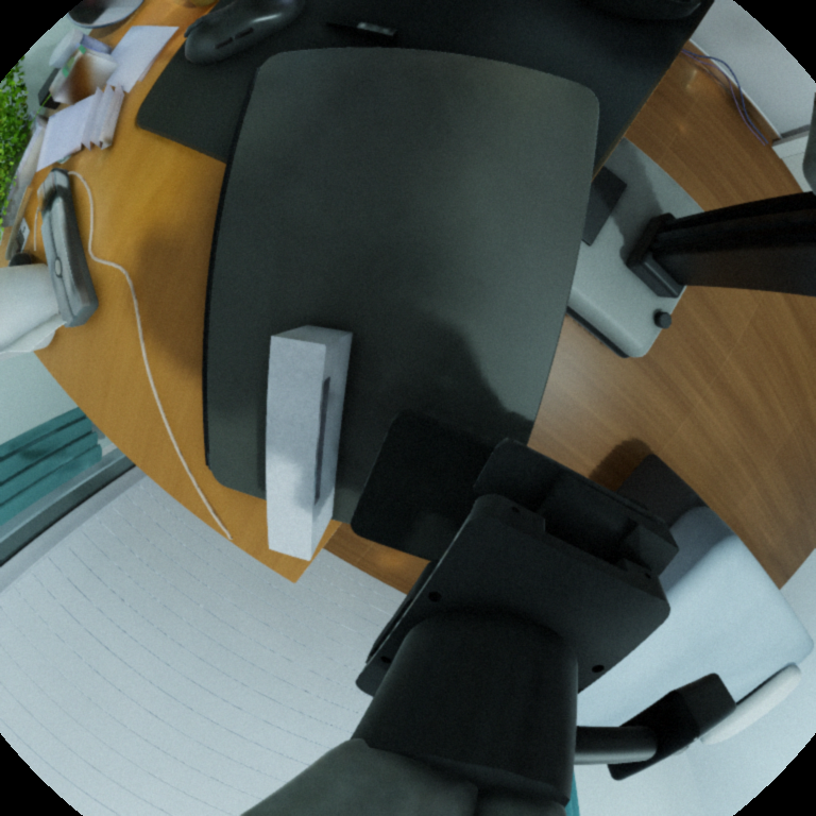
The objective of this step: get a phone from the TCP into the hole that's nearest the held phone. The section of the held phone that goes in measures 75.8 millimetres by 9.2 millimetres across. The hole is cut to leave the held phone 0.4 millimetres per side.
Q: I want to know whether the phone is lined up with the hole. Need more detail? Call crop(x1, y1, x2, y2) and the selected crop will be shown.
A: crop(260, 290, 540, 570)
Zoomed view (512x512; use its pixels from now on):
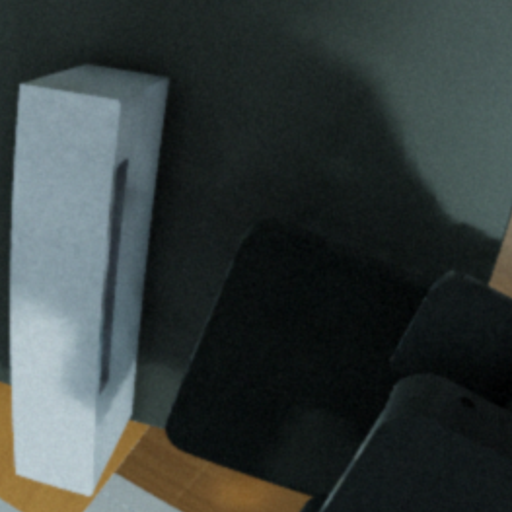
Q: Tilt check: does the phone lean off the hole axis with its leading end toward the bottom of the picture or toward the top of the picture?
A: up
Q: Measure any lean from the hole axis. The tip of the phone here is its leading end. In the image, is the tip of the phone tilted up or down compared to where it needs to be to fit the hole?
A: up
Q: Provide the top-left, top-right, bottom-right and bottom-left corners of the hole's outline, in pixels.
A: [117, 165], [128, 156], [108, 380], [99, 397]
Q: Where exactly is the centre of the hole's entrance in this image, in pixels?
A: [111, 284]
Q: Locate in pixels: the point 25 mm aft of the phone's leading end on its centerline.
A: [287, 368]
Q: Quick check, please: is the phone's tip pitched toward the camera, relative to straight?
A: Yes
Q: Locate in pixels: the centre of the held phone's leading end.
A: [201, 335]
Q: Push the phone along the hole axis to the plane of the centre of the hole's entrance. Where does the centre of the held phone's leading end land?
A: [91, 309]
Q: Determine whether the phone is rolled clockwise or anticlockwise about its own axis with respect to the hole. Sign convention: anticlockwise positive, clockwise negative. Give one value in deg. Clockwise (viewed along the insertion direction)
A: 0.4
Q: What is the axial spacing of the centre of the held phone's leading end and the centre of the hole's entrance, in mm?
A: 31.1
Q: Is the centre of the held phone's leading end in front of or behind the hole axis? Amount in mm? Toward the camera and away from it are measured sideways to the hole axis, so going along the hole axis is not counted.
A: Unclear from this view: somewhere between 18.0 mm in front and 8.0 mm in front. I'd look again from closer, or from another side.
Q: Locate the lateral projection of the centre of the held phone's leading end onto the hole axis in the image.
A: [212, 307]
